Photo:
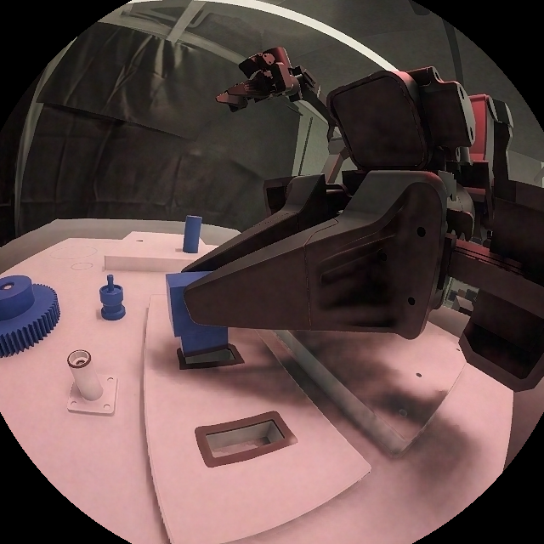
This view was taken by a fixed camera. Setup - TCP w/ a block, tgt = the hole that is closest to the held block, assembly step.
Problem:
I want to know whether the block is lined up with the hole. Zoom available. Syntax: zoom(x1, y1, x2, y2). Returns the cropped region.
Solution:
zoom(120, 240, 260, 380)
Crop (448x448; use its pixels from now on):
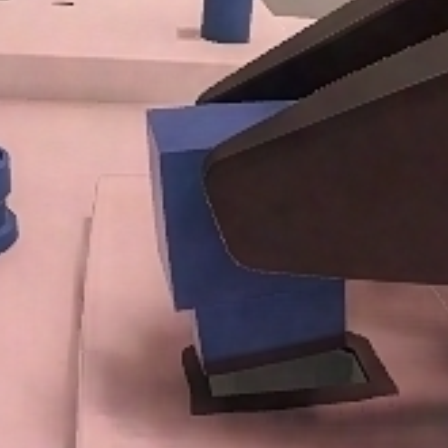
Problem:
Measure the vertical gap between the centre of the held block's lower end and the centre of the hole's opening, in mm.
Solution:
3.2
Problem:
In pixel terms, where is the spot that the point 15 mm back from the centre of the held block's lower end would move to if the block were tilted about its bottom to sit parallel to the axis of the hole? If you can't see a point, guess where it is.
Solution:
[272, 227]
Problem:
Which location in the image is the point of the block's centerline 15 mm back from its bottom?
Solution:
[259, 227]
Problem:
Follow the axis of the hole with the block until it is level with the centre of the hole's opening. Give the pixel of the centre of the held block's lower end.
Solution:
[266, 363]
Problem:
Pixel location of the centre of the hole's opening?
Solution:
[283, 362]
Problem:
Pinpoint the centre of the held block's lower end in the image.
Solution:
[267, 342]
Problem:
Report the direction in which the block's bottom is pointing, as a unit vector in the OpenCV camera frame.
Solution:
[-0.09, 0.95, 0.29]
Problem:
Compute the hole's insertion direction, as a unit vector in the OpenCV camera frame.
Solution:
[-0.18, 0.95, 0.26]
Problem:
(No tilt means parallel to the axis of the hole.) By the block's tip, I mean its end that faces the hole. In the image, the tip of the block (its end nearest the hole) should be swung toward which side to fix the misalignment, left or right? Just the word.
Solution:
left
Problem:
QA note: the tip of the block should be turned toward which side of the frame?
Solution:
Left
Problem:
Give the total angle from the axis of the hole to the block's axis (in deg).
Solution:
5
